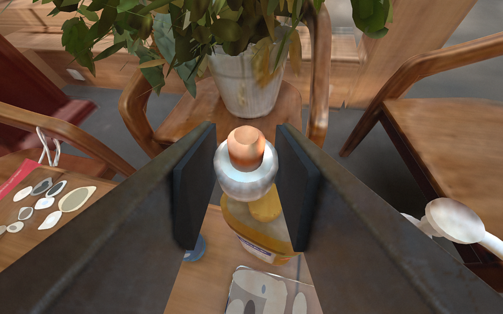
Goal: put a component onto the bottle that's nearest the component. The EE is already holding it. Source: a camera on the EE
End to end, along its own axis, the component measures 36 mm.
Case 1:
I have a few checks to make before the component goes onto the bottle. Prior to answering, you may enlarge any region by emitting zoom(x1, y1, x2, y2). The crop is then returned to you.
zoom(190, 100, 330, 240)
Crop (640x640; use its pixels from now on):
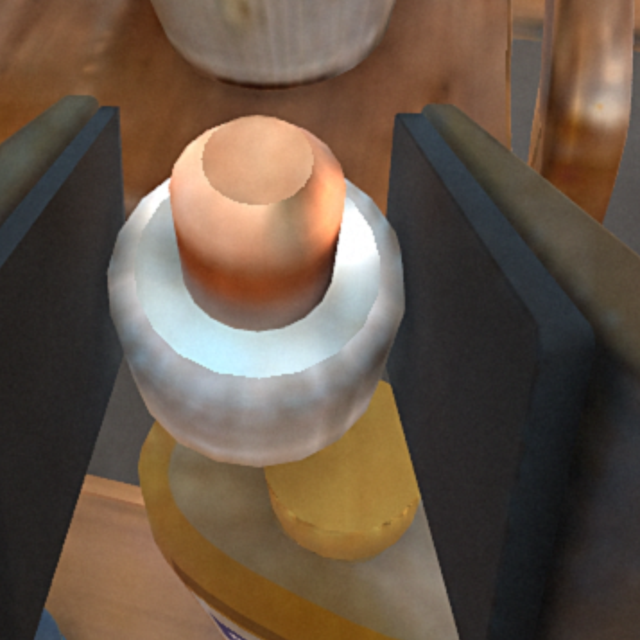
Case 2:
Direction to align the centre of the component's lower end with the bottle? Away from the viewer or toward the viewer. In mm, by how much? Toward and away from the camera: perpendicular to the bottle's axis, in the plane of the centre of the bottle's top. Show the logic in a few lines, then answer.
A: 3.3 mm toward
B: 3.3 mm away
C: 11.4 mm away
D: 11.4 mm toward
Lower end at (257, 340), bottle at (344, 447)
Gap along the axis ≈ 28.7 mm
Pushed straight on, it lands at (274, 432)
Its miss has a component of 21.0 px away from the viewer
Scale that way ≈ 6.33 px/mm
Offset = 21.0 / 6.33 = 3.3 mm
Answer: A
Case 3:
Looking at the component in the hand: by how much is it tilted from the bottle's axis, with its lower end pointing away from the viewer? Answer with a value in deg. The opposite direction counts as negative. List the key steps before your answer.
If it were straight, the component would be seen about 29° from end-on
It's seen about 24° from end-on
Its upper end leans 29 - 24 = 5° toward the viewer, so its lower end points away from the viewer
Answer: 5
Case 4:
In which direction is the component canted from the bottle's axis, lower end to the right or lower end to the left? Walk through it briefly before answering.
Lower end at (257, 340)
30 mm back along its center line: (257, 200)
If it were straight, that would be at (229, 180)
The difference has a component of 27.5 px to the right
At about 11.05 px/mm, that's 27.5 / 11.05 = 2.5 mm
Its upper end leans asin(2.5 / 30) = 5° that way, so its lower end points to the left
Answer: left
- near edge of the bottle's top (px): (354, 532)
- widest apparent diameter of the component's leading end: 253 px
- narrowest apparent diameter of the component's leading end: 231 px
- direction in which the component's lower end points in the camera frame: [-0.03, 0.50, 0.86]
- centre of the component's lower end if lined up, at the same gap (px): (345, 357)
